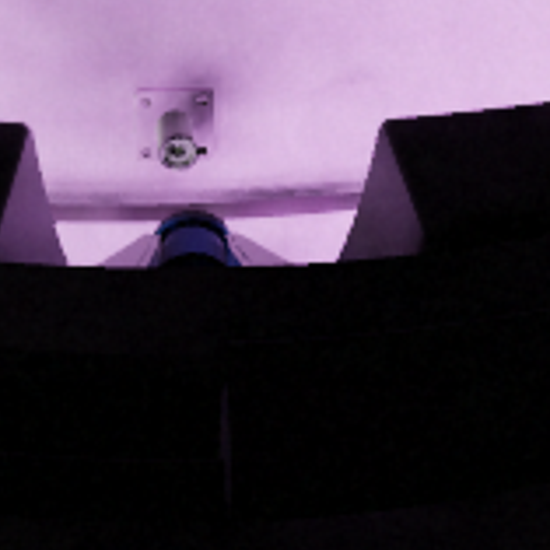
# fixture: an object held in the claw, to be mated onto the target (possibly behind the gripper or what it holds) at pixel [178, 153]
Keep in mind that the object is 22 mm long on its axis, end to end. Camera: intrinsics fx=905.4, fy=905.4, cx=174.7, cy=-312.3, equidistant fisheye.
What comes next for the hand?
Tilt the object's tail end 4 degrees right, pivoting on its leading end. Shift the object 7 mm closer to the camera. Then guide it straight on.
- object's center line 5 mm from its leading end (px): (192, 255)
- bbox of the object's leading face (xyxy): [152, 208, 231, 272]
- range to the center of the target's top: 19.3 cm
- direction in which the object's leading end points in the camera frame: [0.01, 0.06, 1.00]
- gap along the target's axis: 26 mm
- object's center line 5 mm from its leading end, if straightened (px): (194, 254)
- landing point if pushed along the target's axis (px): (182, 181)
